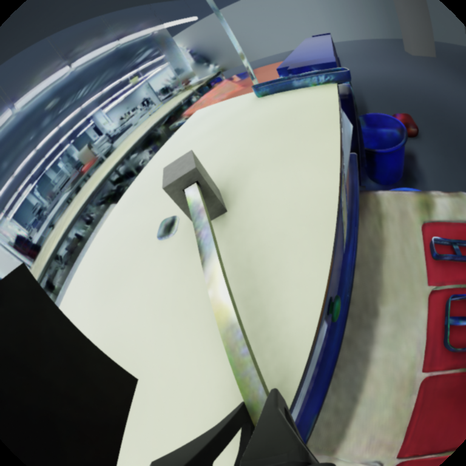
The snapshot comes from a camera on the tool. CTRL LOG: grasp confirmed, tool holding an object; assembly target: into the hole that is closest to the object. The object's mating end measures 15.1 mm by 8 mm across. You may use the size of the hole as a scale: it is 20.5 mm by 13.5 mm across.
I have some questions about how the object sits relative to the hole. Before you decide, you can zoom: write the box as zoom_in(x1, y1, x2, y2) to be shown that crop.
zoom_in(150, 150, 250, 250)
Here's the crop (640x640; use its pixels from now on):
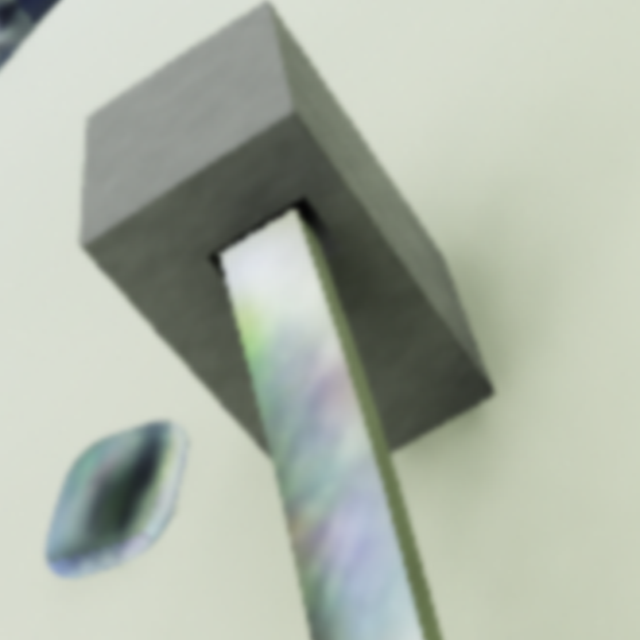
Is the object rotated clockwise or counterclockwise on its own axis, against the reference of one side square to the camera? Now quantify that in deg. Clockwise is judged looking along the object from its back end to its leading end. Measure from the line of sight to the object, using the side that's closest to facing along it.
counterclockwise, 17°
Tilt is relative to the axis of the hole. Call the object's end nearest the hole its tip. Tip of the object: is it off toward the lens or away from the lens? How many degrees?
Toward the lens, 7°
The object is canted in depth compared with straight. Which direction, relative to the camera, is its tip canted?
Toward the camera
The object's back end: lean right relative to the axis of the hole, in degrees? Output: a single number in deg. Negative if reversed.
+4
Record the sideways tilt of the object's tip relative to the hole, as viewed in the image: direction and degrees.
Left, 4°
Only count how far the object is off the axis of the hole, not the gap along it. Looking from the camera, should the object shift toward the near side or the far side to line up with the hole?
Far side
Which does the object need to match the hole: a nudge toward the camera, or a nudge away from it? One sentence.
It needs a nudge away from the camera.
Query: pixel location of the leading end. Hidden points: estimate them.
(268, 245)
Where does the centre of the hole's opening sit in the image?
(275, 253)
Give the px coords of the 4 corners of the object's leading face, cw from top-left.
(219, 253), (294, 208), (317, 238), (243, 282)
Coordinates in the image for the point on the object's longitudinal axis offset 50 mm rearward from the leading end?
(330, 449)
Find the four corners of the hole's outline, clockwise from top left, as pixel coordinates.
(206, 256), (304, 196), (343, 249), (248, 307)
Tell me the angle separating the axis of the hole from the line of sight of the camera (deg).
31°
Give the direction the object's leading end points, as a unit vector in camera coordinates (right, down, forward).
[-0.31, -0.73, 0.60]
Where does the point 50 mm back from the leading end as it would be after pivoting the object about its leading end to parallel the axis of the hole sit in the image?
(301, 425)
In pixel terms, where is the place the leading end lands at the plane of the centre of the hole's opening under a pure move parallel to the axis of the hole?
(265, 224)
